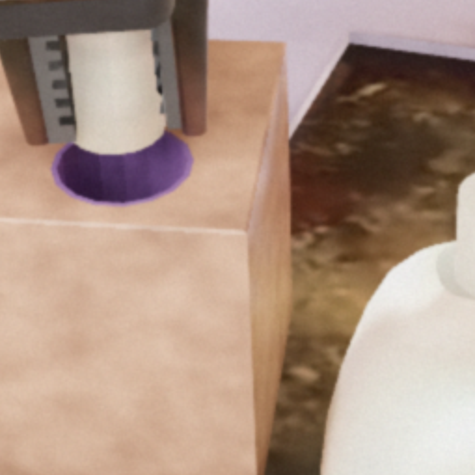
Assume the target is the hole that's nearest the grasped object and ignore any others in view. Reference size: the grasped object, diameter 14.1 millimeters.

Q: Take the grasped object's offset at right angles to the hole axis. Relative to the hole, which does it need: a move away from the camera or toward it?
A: toward

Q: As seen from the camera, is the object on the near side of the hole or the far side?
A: far

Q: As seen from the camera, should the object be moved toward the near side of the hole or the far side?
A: near
